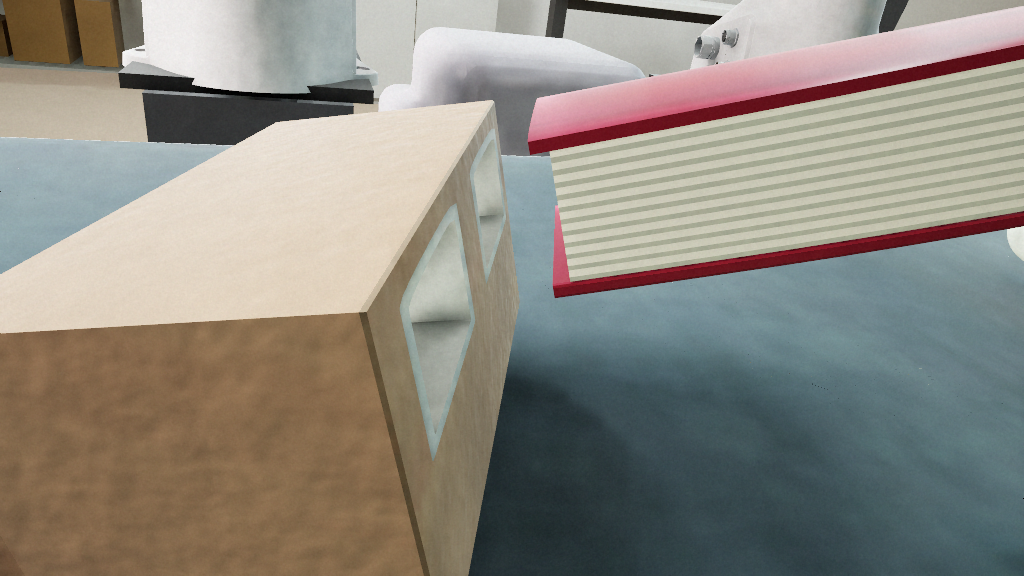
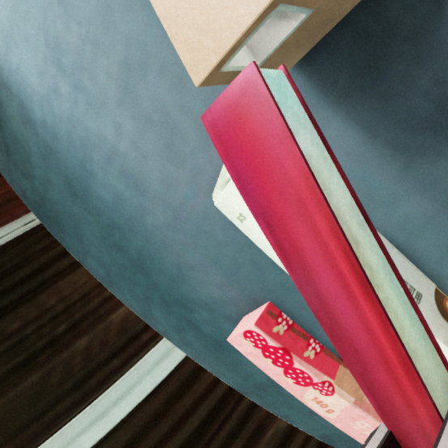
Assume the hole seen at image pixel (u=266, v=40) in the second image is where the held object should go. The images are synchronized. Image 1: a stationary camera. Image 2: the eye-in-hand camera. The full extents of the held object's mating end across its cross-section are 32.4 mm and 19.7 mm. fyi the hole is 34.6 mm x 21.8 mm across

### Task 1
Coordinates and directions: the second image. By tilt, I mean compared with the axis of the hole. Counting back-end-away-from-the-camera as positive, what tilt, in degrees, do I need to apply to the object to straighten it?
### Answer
4.8 degrees

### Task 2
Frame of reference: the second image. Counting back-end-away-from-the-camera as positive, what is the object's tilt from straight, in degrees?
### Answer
-4.8 degrees

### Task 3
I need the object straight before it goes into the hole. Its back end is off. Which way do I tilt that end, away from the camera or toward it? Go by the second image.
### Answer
Away from the camera.

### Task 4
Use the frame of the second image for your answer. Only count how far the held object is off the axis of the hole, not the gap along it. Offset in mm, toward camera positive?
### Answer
14.5 mm

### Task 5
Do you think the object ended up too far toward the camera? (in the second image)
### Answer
Yes

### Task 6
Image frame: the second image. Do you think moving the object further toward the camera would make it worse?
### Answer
Yes

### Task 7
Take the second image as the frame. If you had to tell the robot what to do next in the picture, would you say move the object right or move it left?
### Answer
I'd say move it right.

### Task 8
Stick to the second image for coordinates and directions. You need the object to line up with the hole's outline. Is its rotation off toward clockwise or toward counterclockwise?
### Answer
It's off toward clockwise.
